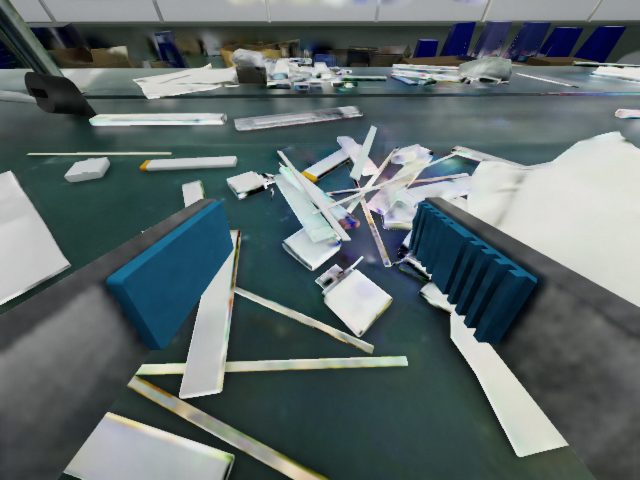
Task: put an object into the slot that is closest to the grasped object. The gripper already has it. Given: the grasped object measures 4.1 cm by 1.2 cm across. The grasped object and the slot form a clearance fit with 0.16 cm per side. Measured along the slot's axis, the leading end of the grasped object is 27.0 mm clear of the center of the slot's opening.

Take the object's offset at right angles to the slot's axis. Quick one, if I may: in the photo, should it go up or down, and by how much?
Up, 11 mm

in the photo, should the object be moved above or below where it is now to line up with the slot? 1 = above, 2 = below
1

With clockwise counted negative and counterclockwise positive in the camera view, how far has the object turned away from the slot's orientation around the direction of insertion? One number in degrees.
-8°

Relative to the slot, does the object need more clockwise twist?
No.

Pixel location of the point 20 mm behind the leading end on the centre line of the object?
[12, 96]

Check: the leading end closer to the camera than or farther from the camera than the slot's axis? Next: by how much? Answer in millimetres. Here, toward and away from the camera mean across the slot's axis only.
Hard to tell from this view: probably between 22 mm closer and 9 mm closer. I'd look again from closer, or from another side.

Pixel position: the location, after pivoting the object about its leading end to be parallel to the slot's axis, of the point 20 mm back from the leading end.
[12, 97]

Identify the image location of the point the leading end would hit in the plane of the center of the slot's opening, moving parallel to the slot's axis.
[47, 100]

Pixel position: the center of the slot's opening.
[39, 93]

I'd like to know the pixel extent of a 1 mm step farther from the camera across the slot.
0.3

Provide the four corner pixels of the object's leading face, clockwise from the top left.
[18, 92], [34, 97], [37, 104], [21, 99]

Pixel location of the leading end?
[28, 98]
